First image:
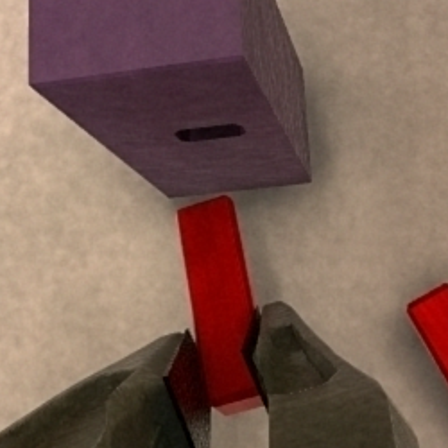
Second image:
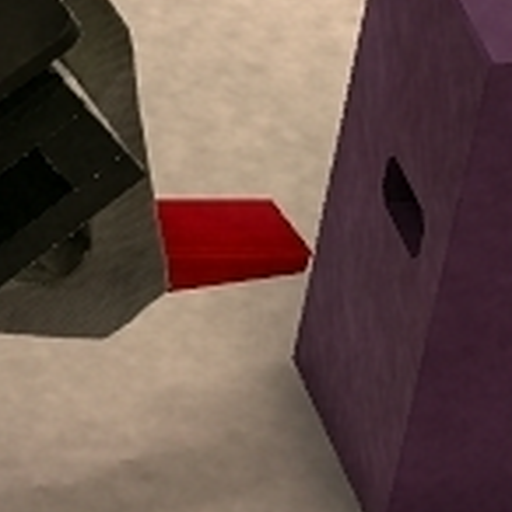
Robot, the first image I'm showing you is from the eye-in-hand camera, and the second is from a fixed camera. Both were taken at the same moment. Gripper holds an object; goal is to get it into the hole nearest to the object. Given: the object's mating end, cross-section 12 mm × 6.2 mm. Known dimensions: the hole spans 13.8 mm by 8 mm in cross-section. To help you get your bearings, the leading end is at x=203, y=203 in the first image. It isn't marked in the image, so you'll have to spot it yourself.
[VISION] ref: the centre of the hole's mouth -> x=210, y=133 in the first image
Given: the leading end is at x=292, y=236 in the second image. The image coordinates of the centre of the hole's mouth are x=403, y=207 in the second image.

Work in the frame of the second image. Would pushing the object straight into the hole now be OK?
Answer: No. Tilt the object's rear end 15.6° away from the camera, pivoting on its leading end. Shift the object 2.3 mm up in the image and 7.0 mm towards the camera. Then slide it straight in.
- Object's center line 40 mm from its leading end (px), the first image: x=242, y=395
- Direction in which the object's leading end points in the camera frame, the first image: [-0.19, -0.86, 0.46]
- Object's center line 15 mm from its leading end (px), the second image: x=192, y=243
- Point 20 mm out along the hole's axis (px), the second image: x=251, y=221
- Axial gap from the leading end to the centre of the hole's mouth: 12.4 mm
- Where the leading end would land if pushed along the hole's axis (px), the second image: x=385, y=226
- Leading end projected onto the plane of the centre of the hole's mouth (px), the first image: x=200, y=144
